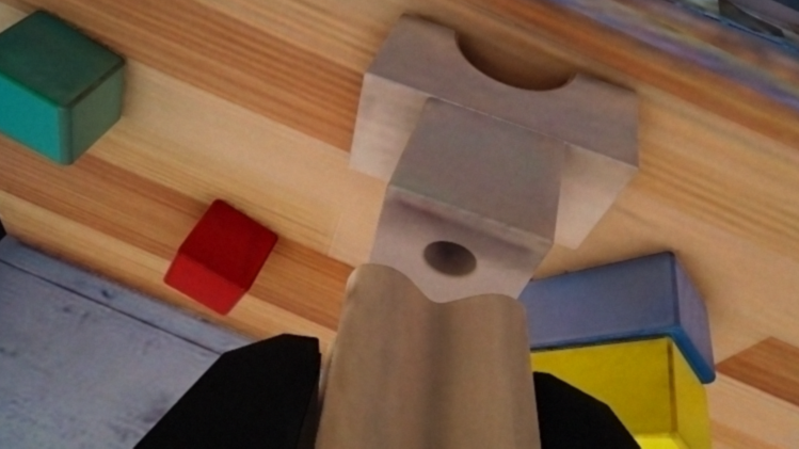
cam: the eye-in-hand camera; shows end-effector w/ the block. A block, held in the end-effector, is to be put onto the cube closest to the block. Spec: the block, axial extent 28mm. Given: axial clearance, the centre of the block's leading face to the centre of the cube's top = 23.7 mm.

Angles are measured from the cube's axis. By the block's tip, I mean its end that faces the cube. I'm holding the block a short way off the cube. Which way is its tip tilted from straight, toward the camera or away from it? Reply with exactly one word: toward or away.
away
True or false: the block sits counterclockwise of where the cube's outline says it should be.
False.
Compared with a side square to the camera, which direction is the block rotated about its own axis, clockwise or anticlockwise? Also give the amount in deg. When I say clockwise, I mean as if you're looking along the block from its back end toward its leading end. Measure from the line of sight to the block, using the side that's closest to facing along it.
clockwise, 14°
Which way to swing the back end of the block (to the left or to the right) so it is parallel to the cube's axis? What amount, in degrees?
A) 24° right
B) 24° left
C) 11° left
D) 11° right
C
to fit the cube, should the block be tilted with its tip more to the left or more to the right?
right
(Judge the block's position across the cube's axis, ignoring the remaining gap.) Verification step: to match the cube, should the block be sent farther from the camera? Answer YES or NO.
YES
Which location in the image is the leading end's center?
(420, 331)
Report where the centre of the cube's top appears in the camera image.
(448, 263)
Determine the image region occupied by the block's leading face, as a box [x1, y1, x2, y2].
[324, 256, 537, 388]
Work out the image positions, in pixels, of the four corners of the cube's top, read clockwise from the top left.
(385, 184), (557, 245), (499, 327), (363, 277)
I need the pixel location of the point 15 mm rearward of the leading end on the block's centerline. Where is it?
(414, 435)
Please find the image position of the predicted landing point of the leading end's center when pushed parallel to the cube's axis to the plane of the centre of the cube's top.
(456, 213)
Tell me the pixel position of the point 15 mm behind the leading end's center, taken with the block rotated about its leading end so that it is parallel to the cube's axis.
(389, 434)
